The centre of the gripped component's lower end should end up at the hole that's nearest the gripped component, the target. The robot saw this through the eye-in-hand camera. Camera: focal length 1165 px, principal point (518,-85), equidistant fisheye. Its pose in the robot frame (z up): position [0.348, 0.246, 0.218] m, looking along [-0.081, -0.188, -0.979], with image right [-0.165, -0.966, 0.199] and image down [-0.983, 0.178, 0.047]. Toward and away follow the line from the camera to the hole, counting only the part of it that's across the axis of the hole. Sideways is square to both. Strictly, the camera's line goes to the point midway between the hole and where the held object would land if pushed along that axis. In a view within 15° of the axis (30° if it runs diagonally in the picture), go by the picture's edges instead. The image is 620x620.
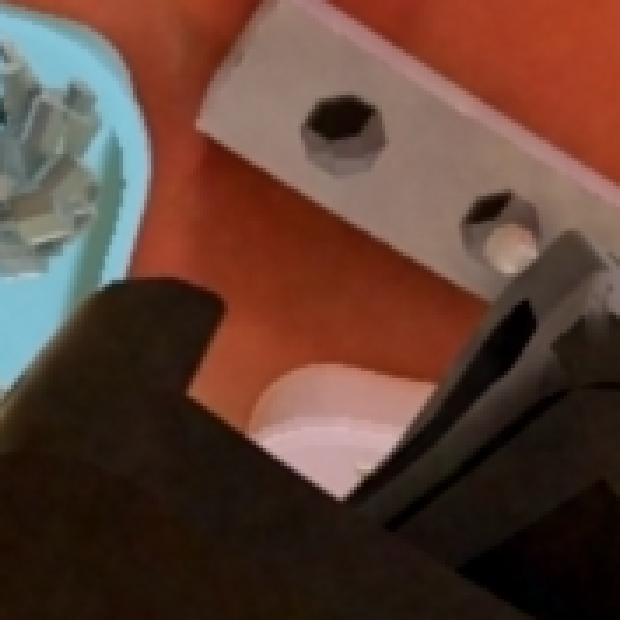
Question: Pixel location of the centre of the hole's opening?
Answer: (501,230)

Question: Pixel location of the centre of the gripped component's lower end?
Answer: (509,247)

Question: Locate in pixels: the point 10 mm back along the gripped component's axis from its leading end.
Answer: (523,260)

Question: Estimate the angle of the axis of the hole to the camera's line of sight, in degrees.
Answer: 21 degrees

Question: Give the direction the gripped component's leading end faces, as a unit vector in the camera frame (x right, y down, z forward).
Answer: [-0.22, 0.08, 0.97]

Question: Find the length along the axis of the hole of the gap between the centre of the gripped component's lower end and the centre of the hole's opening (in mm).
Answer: 14.6 mm

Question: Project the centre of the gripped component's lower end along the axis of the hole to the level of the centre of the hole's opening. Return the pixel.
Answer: (492,219)

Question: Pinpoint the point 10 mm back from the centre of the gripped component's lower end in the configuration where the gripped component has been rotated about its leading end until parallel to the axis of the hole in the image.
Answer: (522,268)

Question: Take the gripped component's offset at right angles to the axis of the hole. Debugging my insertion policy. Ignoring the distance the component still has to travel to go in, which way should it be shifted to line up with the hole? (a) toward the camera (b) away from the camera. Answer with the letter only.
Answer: b

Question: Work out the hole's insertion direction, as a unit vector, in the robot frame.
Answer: [0.00, 0.00, -1.00]

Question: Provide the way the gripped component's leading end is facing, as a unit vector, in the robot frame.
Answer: [-0.12, 0.05, -0.99]

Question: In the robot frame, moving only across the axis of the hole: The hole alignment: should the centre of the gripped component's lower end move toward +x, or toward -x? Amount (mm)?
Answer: -x, 2.3 mm

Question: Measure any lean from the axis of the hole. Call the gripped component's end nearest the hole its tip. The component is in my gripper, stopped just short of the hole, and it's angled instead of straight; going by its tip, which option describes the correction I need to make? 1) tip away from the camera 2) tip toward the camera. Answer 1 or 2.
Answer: 2

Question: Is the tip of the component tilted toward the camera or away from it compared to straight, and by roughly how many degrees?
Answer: Away from the camera, 6°

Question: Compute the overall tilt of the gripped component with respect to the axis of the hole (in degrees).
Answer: 8 degrees
